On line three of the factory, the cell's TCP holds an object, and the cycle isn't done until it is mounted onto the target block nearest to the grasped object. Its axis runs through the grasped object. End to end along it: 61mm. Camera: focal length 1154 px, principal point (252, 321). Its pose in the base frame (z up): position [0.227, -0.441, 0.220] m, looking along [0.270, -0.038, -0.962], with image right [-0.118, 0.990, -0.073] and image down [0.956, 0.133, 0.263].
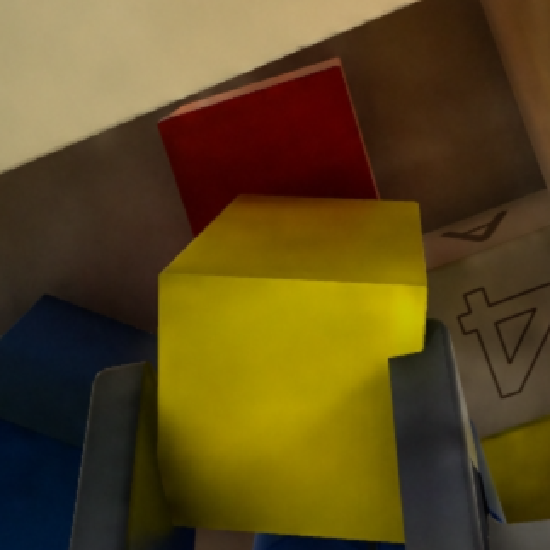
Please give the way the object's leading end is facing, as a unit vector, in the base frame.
[-0.01, 0.05, -1.00]
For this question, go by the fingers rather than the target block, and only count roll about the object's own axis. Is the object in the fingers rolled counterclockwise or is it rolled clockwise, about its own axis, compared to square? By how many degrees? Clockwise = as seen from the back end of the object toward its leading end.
Clockwise, 14°
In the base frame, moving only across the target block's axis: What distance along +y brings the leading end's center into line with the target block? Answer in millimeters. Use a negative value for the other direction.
-3.7
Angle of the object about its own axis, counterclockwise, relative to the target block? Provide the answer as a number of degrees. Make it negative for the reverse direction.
-19
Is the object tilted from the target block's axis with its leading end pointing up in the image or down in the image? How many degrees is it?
0°
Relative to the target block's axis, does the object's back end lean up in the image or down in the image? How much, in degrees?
0°
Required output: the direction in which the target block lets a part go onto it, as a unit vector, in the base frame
[0.00, 0.00, -1.00]
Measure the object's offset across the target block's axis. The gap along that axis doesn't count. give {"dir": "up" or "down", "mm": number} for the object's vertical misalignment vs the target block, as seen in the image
{"dir": "down", "mm": 2.8}
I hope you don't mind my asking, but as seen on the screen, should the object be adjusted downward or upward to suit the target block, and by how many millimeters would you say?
Upward, 2.8 mm
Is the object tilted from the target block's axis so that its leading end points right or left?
Right
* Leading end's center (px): (323, 293)
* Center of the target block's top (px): (301, 273)
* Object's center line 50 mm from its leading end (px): (294, 396)
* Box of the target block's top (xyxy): [156, 66, 426, 457]
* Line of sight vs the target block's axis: 13°
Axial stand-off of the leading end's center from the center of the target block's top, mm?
Can't tell exactly when looking along the axis: about 0 to 3 mm. A side view would settle it.
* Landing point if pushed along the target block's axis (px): (323, 291)
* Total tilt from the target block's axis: 3°
